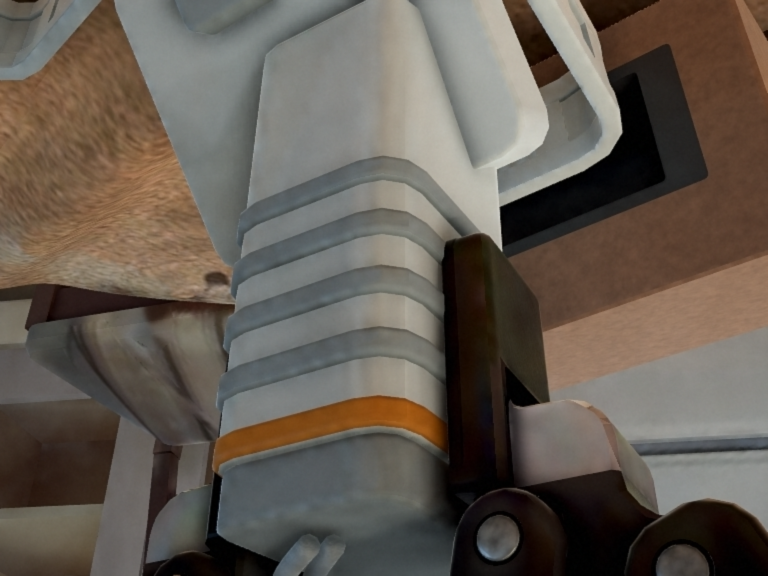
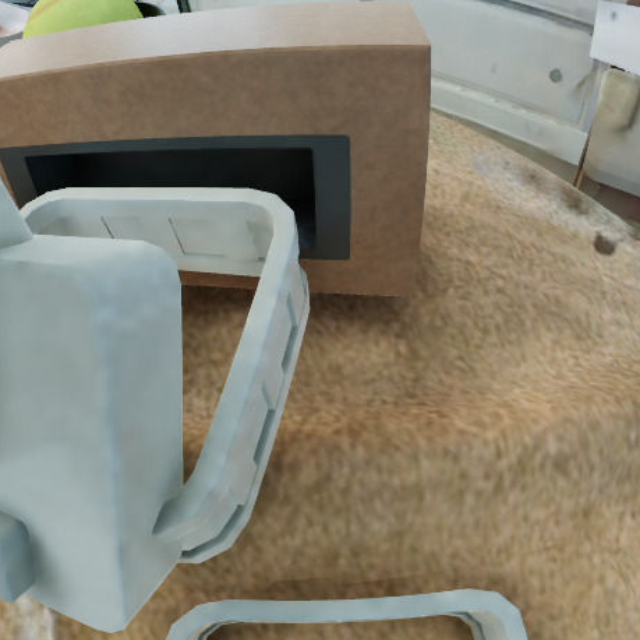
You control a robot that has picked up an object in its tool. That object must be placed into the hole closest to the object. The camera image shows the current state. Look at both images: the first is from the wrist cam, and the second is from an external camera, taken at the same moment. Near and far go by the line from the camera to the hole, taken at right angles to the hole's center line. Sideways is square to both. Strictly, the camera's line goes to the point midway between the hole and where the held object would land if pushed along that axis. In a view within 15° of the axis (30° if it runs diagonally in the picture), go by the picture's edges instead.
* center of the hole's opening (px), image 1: (500, 191)
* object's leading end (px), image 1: (479, 172)
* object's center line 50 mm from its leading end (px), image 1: (368, 37)
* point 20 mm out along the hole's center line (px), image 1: (456, 160)
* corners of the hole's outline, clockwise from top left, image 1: (368, 199), (636, 70), (666, 180), (380, 297)
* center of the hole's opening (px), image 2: (163, 199)
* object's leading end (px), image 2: (167, 224)
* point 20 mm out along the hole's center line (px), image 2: (137, 246)
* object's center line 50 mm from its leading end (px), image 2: (85, 396)
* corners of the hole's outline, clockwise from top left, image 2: (23, 156), (312, 147), (316, 249), (54, 239)
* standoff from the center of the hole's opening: 0.52 cm
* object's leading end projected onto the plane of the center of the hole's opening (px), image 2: (173, 212)
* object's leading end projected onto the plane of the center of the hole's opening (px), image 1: (490, 179)
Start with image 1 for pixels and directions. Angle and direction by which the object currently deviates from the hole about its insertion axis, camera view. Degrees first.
4° counterclockwise
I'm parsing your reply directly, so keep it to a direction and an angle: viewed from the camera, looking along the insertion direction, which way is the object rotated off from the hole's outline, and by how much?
counterclockwise 4°
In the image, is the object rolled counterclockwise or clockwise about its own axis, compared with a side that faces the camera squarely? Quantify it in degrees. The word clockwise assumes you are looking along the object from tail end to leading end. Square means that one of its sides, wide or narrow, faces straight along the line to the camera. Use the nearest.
clockwise, 22 degrees
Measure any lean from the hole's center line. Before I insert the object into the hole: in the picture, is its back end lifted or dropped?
Lifted
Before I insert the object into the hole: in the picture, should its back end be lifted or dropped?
Dropped
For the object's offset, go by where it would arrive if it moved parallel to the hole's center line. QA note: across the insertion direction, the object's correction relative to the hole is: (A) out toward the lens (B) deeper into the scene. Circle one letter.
A
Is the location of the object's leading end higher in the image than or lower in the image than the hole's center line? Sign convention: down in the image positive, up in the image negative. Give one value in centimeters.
-0.09
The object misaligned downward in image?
No
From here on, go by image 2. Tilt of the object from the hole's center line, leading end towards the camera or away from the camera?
towards
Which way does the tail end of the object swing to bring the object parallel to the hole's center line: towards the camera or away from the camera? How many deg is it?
towards, 12 degrees
